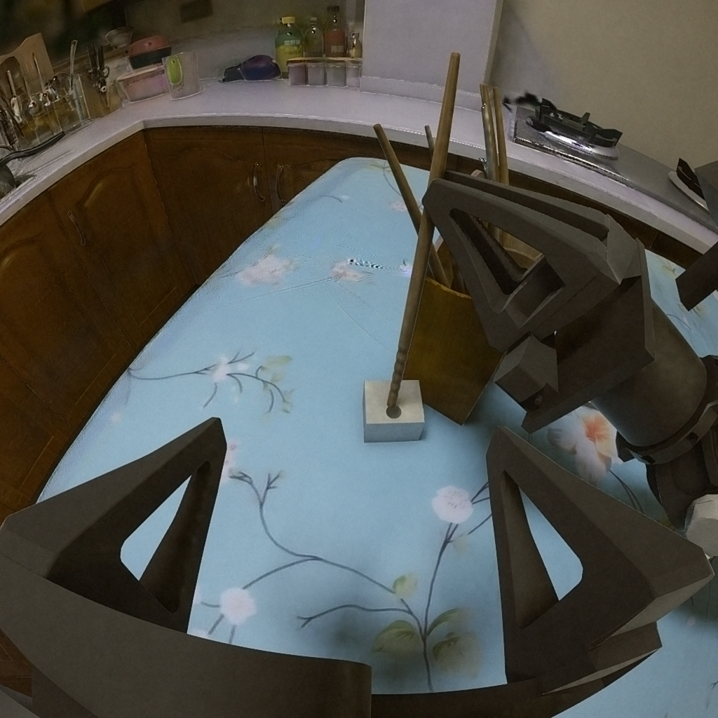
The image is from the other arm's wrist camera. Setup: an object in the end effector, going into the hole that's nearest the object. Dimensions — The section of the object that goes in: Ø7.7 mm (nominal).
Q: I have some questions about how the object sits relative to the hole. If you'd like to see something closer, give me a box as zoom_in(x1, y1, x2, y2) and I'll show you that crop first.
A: zoom_in(340, 350, 440, 450)
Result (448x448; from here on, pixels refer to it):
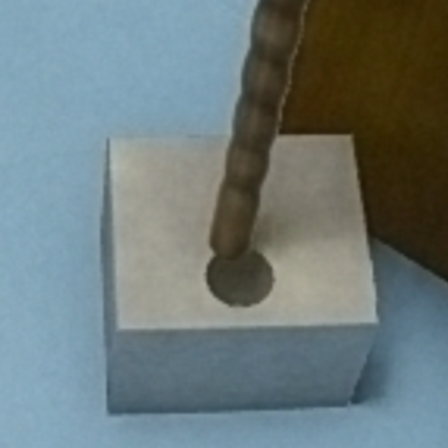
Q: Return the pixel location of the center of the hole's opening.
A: [239, 276]
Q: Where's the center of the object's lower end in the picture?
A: [229, 243]
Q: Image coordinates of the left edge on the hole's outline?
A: [205, 269]
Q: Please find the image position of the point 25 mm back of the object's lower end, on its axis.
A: [247, 159]
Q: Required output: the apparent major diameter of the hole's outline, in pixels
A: 70
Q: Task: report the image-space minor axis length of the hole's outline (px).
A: 60
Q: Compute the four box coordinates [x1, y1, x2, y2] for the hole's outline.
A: [204, 246, 274, 307]
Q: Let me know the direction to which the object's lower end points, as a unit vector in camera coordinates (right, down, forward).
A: [-0.05, 0.65, 0.76]
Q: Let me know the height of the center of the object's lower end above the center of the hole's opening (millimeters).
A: 1.5
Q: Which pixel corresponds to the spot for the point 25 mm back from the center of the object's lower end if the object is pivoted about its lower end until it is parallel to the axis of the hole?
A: [244, 166]
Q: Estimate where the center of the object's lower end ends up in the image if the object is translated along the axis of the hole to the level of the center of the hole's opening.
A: [228, 247]
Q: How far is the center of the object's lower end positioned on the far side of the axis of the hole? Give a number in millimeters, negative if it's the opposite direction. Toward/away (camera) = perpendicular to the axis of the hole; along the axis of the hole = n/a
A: 5.3
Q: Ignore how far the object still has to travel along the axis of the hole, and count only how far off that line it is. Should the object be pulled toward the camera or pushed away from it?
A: pulled
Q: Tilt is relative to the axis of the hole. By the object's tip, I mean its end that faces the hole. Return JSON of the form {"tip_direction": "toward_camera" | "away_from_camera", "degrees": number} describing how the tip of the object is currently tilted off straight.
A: {"tip_direction": "toward_camera", "degrees": 4}
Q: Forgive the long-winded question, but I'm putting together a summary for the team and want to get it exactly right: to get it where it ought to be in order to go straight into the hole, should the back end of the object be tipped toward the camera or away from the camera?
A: Toward
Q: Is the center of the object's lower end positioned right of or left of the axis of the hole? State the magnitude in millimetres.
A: 3.1 mm left
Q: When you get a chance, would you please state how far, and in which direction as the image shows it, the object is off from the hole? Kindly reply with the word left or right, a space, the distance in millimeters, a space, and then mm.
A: left 3.1 mm
